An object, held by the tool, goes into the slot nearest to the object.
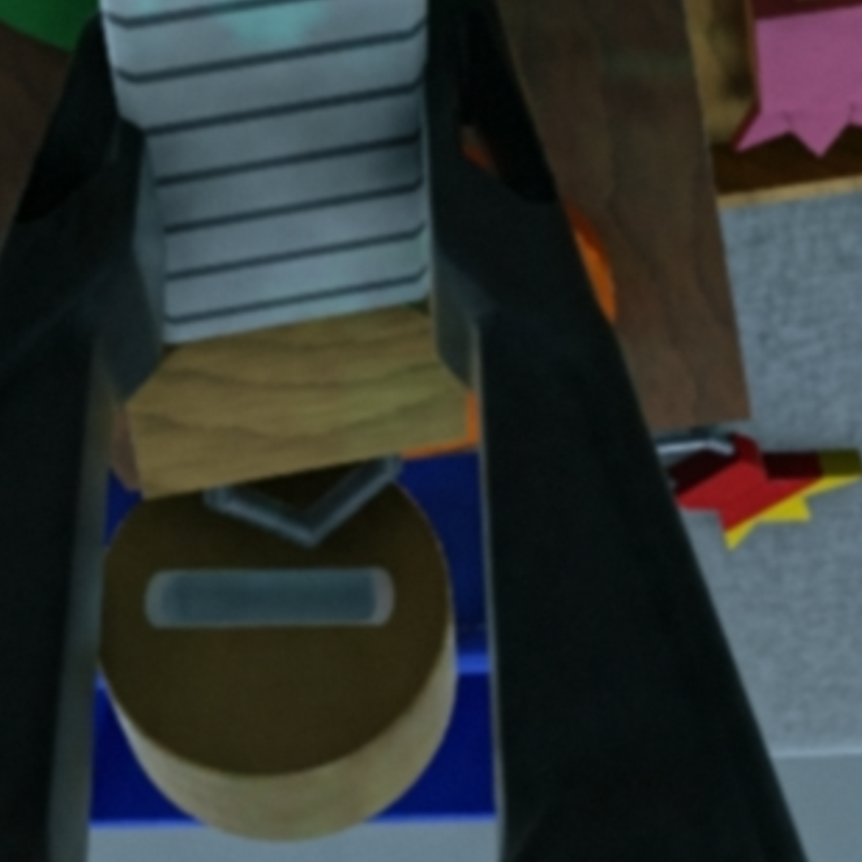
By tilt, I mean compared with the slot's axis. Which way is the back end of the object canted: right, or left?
It's canted right.
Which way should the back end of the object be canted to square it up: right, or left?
It should be canted left.
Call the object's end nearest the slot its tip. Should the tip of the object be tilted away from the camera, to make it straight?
Yes
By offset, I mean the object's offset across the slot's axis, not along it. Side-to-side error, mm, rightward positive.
5 mm
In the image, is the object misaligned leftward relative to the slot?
No
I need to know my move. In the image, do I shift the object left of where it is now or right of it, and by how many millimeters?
Left of it, 5 mm
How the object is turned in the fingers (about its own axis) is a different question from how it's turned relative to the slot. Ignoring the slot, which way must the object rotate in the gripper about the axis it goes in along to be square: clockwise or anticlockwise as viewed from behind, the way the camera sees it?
clockwise
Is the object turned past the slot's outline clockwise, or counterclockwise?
counterclockwise
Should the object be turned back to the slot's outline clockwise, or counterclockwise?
clockwise
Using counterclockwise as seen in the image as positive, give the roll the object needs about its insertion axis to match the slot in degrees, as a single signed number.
-13
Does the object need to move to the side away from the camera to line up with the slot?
No
